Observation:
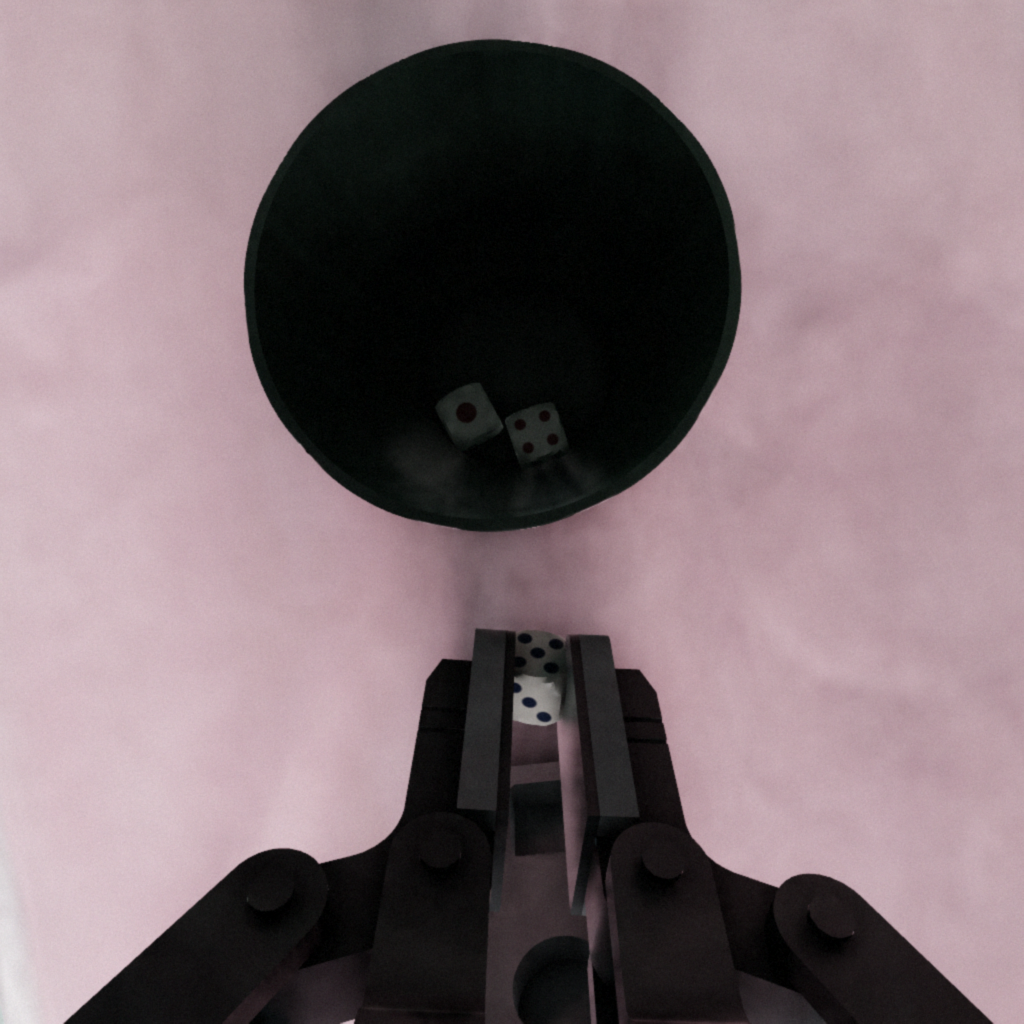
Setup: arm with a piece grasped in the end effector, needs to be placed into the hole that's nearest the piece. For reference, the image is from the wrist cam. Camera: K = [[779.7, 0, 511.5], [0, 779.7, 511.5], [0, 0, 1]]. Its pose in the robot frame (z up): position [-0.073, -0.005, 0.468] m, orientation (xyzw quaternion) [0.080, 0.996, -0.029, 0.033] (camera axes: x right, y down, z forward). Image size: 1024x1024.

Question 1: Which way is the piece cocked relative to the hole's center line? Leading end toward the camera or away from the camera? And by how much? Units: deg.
Away, 5 degrees
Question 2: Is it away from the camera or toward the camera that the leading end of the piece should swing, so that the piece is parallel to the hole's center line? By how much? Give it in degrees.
Toward, 5 degrees
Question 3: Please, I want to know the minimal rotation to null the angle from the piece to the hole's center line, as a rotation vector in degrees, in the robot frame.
[5, 6, 9]
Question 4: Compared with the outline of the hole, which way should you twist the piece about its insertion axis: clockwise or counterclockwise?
Twist it counterclockwise.
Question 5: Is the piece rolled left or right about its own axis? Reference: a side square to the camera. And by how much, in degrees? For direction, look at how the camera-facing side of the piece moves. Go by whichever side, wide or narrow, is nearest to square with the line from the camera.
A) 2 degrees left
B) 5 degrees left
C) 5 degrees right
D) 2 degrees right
B
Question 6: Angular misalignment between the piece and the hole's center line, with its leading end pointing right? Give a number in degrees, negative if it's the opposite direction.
-11
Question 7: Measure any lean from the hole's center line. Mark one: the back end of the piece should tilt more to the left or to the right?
left
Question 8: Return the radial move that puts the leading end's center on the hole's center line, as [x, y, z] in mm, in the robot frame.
[0.0, -1.0, -1.5]
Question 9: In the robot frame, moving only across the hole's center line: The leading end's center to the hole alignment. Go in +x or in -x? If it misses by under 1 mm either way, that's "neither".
neither
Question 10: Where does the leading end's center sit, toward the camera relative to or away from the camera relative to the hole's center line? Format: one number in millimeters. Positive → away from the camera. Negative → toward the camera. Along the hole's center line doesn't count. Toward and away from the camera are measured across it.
-1.8
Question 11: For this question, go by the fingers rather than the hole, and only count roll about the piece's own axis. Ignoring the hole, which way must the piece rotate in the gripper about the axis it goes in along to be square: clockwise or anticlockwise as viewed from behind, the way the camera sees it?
anticlockwise
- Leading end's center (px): [532, 700]
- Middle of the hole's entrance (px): [552, 815]
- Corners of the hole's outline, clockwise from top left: [509, 785], [590, 776], [599, 848], [510, 856]
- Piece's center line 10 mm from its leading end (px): [537, 659]
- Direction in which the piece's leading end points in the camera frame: [-0.06, 0.82, 0.57]
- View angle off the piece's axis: 42 degrees
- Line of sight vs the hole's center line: 38 degrees
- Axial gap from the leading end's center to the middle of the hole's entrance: 33.1 mm
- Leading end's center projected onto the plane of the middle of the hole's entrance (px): [553, 822]
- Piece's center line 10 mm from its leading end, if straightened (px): [525, 656]
